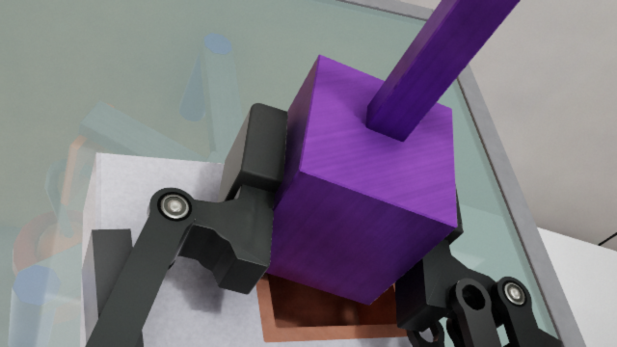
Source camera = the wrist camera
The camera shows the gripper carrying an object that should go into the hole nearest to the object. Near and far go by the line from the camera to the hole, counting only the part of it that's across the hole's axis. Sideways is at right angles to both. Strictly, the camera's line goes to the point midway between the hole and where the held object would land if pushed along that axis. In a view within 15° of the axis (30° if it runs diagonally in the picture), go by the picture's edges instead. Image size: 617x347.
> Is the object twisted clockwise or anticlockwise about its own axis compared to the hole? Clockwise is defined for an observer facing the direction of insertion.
clockwise
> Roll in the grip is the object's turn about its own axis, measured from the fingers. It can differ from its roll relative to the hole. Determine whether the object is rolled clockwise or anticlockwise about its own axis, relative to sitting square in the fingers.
clockwise
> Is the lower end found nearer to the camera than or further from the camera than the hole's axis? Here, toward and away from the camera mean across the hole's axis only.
further
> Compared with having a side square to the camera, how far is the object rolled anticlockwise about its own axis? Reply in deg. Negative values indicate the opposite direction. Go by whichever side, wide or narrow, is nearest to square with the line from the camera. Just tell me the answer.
24
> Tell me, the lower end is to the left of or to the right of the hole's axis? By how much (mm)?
left, 7 mm
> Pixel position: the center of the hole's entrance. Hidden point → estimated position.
[328, 260]
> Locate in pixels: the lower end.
[313, 227]
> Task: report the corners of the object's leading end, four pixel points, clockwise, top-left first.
[262, 155], [376, 196], [369, 306], [237, 264]
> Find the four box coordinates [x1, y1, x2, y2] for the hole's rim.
[255, 198, 403, 327]
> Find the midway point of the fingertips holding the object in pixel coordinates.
[339, 169]
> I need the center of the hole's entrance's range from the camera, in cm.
13.9 cm
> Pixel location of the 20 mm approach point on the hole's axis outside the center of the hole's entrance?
[369, 215]
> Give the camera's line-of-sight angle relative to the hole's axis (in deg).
38°
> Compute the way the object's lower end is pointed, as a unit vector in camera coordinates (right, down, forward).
[-0.38, 0.56, 0.73]
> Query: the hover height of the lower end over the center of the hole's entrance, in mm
3 mm
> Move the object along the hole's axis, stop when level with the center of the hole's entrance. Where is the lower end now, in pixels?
[308, 234]
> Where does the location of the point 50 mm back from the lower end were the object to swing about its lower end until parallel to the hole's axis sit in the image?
[433, 77]
